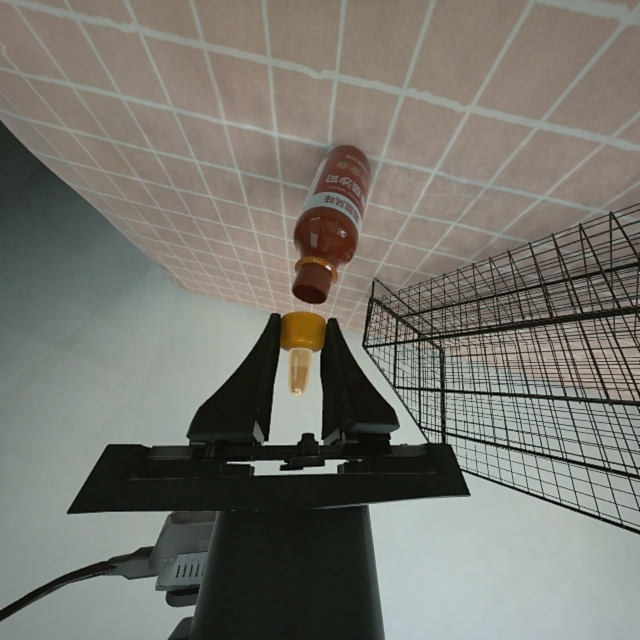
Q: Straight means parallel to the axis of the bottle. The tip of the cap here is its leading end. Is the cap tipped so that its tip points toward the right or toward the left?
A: Its tip points toward the left.
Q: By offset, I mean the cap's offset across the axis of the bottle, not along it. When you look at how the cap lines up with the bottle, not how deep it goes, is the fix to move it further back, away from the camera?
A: No
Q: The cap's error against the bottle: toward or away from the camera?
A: Away
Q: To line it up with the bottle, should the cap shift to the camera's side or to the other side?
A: the camera's side
